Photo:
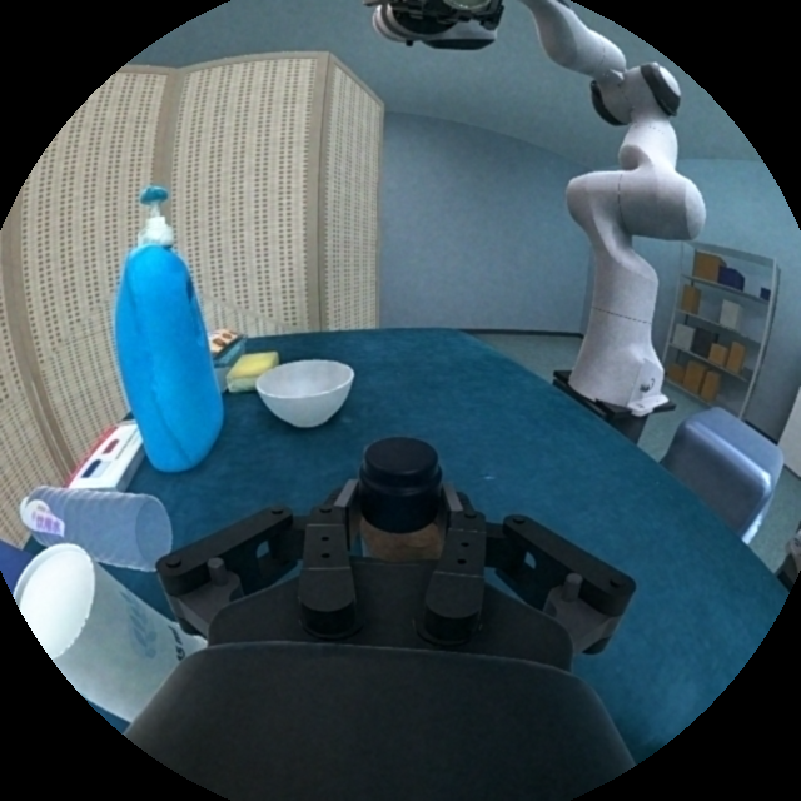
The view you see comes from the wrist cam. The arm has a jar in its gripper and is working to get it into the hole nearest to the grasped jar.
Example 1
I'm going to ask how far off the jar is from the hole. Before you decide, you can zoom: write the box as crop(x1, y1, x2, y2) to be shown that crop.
crop(280, 410, 500, 630)
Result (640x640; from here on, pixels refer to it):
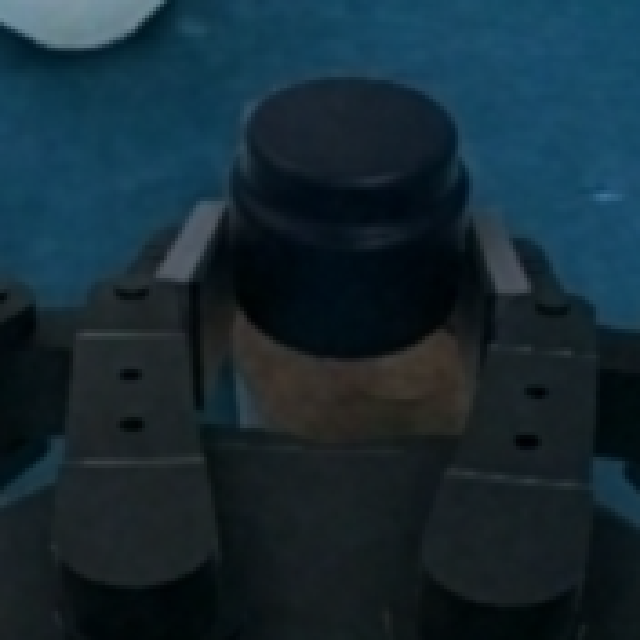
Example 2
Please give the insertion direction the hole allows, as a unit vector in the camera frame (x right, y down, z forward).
[-0.02, 0.90, 0.44]
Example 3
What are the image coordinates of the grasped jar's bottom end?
[345, 288]
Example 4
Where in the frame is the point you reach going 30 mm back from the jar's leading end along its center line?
[350, 146]
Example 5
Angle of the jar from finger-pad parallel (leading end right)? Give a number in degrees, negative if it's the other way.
0
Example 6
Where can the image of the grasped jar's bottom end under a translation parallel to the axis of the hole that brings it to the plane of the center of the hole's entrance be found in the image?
[342, 395]
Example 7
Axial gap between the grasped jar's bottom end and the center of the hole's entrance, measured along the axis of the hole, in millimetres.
32.8 mm
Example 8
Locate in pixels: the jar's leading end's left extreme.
[236, 279]
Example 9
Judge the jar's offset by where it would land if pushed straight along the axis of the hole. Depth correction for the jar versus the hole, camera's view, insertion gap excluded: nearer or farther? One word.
farther
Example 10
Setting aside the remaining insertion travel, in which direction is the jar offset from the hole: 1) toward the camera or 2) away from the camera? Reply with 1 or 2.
1
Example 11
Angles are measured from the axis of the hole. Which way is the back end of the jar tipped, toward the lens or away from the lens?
Away from the lens
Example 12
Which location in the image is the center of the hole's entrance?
[399, 324]
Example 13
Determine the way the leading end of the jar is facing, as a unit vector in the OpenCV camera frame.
[-0.03, 0.94, 0.33]
